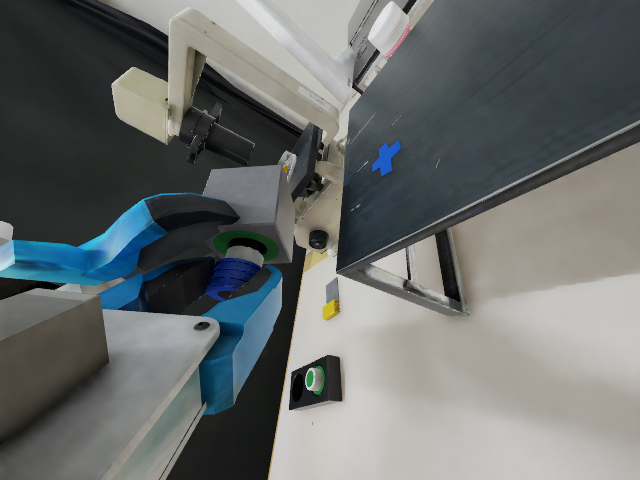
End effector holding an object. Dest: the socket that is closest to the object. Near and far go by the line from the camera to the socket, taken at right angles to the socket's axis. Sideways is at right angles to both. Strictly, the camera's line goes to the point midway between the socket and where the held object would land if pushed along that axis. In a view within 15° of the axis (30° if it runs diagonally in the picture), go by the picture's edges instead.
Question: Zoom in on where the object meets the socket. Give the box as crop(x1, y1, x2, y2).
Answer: crop(190, 200, 290, 300)
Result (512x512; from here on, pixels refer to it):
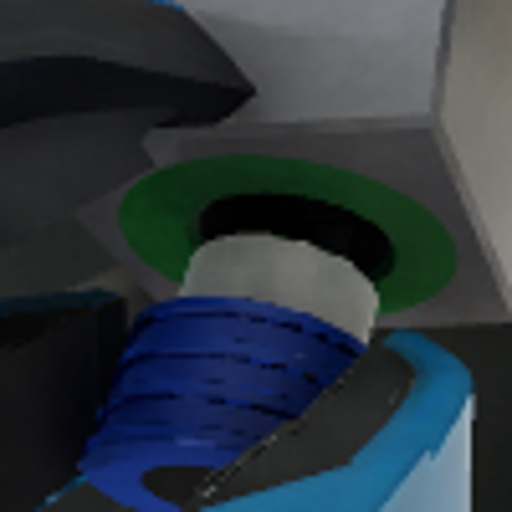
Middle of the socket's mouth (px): (292, 246)
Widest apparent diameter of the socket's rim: 203 px
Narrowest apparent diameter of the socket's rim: 93 px
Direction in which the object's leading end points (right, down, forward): [0.08, -0.82, 0.57]
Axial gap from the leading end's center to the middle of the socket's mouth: 7.1 mm
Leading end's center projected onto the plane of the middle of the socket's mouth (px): (293, 245)

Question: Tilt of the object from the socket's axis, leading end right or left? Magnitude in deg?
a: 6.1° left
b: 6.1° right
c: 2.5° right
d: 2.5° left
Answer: b

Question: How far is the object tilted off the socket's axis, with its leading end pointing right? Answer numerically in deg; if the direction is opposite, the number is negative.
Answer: 6.1

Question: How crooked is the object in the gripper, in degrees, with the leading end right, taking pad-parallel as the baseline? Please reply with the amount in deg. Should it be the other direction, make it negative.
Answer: -0.9
